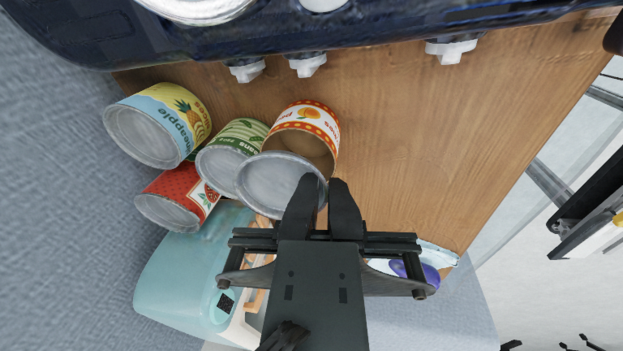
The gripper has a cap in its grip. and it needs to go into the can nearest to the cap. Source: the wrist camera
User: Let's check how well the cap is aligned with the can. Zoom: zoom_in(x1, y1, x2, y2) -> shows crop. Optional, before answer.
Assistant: zoom_in(210, 80, 360, 230)
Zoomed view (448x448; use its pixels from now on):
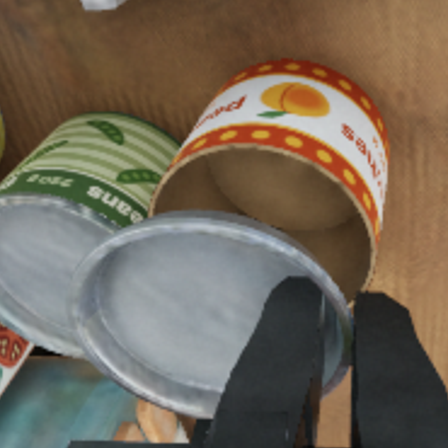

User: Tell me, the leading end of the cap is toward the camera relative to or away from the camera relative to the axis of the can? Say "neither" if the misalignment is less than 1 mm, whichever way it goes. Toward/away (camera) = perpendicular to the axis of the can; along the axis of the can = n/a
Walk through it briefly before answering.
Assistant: Leading end at (218, 310), can at (260, 247)
Gap along the axis ≈ 30.3 mm
Pushed straight in, it lands at (248, 236)
Its miss has a component of 6.3 px toward the camera
Scale that way ≈ 2.71 px/mm
Offset = 6.3 / 2.71 = 2.3 mm
So: toward

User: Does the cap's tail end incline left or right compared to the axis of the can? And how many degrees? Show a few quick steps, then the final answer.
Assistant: Leading end at (218, 310)
10 mm back along its center line: (210, 341)
If it were straight, that would be at (206, 340)
The difference has a component of 3.8 px right
At about 4.37 px/mm, that's 3.8 / 4.37 = 0.9 mm
Its tail end leans asin(0.9 / 10) = 5° that way, so its leading end points left
So: 5 degrees right

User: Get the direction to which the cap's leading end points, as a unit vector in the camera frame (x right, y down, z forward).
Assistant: [0.09, -0.68, 0.73]

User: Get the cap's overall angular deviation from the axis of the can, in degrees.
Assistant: 5
